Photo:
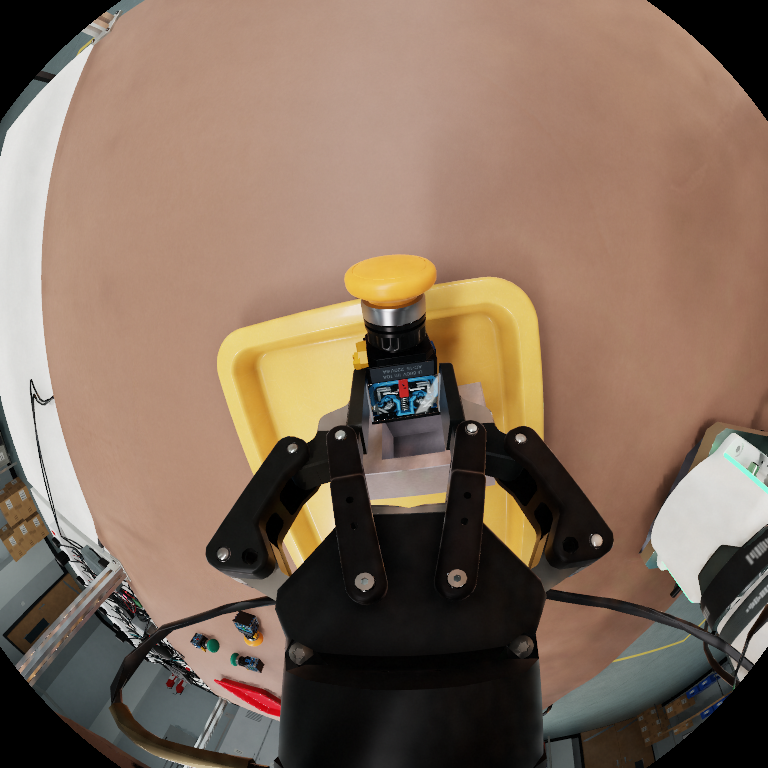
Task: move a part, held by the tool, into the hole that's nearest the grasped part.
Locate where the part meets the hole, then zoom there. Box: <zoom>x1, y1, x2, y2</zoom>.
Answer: <zoom>150, 250, 500, 600</zoom>
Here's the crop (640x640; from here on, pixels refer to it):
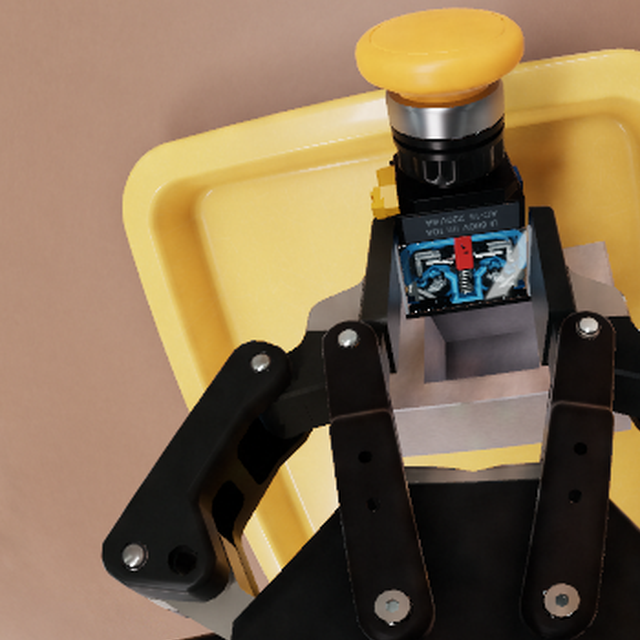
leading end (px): (462, 277)
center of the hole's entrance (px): (479, 336)
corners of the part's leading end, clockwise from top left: (400, 256), (512, 240), (531, 301), (406, 320)
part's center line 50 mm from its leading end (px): (448, 131)
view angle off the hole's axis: 32°
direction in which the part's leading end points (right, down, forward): [0.11, 0.76, 0.64]
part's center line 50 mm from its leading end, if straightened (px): (411, 160)
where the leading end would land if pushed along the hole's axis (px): (484, 327)
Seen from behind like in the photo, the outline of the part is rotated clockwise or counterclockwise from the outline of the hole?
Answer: counterclockwise
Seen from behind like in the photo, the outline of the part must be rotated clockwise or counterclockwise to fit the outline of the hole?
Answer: clockwise
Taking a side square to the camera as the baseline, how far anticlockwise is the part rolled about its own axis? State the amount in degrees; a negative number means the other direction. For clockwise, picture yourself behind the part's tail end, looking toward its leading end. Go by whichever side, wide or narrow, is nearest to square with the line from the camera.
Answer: +4
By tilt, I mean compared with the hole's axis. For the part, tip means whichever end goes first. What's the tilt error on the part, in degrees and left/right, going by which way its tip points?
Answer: 13° left
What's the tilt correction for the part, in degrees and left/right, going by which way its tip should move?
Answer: 13° right
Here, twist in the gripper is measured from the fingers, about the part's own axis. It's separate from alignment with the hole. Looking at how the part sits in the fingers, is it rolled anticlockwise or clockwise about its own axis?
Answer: anticlockwise
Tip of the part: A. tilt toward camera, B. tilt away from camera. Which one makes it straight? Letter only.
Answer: B
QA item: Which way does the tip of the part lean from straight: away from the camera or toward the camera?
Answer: The tip leans 8° toward the camera.
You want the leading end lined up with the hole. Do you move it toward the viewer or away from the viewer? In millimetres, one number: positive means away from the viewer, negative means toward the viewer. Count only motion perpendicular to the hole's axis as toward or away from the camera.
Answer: -2
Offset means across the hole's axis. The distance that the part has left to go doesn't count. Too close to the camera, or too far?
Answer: Too far.
